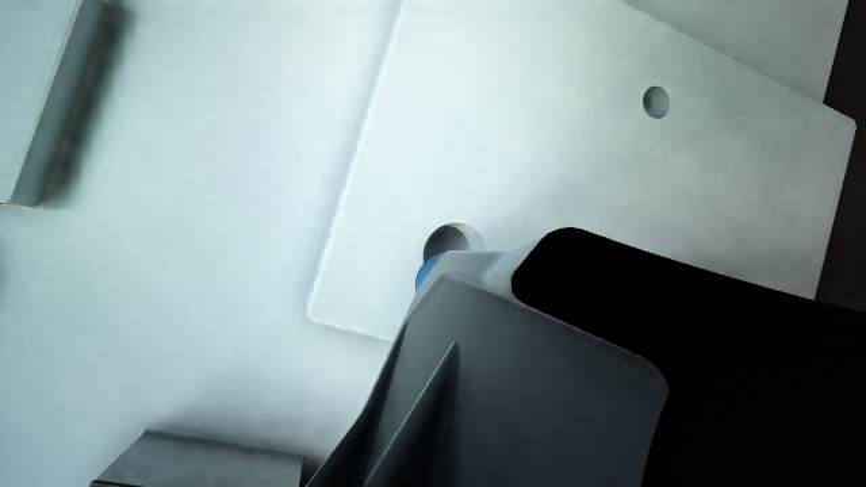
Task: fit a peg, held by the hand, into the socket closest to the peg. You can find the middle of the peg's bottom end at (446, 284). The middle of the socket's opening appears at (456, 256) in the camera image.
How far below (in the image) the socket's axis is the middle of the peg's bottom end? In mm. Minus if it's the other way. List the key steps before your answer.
Leading end at (446, 284), socket at (456, 256)
Gap along the axis ≈ 1.2 mm
Pushed straight in, it lands at (444, 283)
Its miss has a component of 29.4 px down in the image
Scale that way ≈ 4.0 px/mm
Offset = 29.4 / 4.0 = 7.4 mm
=> +7.4
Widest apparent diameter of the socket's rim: 67 px
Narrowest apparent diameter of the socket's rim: 64 px
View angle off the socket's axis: 16°
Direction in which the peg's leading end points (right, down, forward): [-0.21, -0.05, 0.98]
